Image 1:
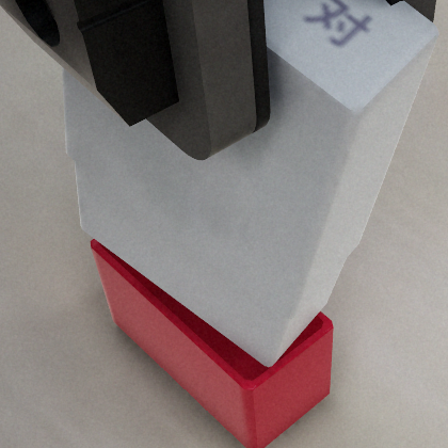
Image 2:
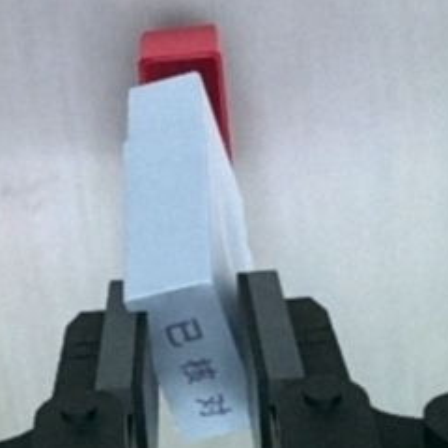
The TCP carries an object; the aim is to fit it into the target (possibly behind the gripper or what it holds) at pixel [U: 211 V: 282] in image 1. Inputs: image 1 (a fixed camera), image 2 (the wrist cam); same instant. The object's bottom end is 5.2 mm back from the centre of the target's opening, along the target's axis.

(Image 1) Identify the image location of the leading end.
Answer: [207, 264]

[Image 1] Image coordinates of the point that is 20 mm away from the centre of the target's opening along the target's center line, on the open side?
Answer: [199, 196]

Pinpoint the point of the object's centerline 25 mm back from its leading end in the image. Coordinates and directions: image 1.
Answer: [221, 174]

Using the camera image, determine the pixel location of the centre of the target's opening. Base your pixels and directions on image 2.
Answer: [188, 137]

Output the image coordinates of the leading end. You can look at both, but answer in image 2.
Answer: [186, 147]

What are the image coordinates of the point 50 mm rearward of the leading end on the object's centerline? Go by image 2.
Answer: [194, 313]

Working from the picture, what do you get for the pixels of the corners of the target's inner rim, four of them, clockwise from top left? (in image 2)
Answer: [142, 62], [216, 55], [232, 209], [160, 215]

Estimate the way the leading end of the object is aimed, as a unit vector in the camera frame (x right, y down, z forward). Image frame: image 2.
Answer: [0.02, -0.50, 0.87]

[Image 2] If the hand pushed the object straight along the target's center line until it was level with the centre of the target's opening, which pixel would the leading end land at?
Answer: [186, 138]

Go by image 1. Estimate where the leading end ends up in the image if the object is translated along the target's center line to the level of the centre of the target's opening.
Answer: [210, 284]

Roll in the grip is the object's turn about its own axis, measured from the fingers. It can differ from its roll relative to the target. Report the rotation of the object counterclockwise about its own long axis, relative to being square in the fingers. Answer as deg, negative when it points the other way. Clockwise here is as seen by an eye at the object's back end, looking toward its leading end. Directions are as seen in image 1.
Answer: +13

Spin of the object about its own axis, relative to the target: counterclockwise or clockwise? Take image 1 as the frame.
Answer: counterclockwise

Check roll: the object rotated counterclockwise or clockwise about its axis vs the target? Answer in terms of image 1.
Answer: counterclockwise

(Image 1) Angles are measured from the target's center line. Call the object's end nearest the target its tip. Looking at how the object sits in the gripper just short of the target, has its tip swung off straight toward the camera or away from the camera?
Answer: Its tip has swung 11° away from the camera.

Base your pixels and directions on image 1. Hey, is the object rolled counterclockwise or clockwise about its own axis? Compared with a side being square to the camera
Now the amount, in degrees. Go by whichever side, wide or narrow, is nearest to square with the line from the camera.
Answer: clockwise, 32°

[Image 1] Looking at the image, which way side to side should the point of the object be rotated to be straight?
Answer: Right

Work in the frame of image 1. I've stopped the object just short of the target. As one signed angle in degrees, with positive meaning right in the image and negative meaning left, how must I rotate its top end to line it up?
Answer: -7°

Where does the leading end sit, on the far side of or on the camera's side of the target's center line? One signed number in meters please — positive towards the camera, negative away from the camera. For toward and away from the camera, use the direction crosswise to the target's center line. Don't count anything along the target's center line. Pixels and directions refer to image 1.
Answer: +0.0003
